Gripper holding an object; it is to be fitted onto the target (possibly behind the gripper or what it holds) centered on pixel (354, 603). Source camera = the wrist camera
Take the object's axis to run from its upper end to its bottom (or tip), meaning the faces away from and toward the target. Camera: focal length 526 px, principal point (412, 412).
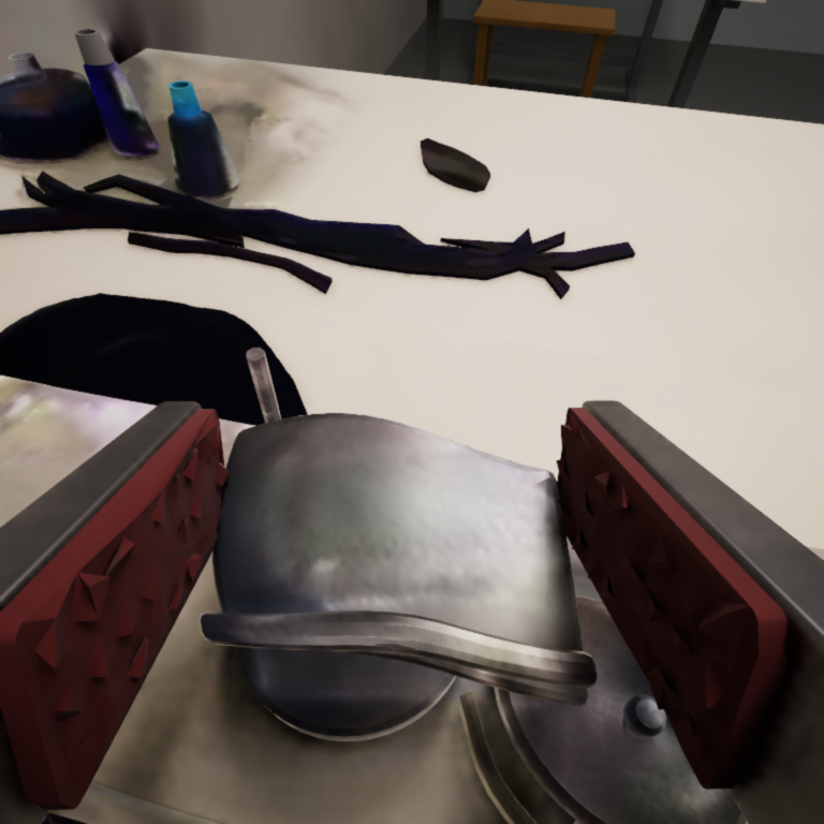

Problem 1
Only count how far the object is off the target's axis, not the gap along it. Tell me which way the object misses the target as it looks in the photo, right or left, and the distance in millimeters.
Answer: Right, 7.9 millimeters
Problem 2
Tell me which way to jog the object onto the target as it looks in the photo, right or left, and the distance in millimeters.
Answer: Left, 7.9 millimeters
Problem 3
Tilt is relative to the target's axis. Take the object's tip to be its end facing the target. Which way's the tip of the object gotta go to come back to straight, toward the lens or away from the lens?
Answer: Toward
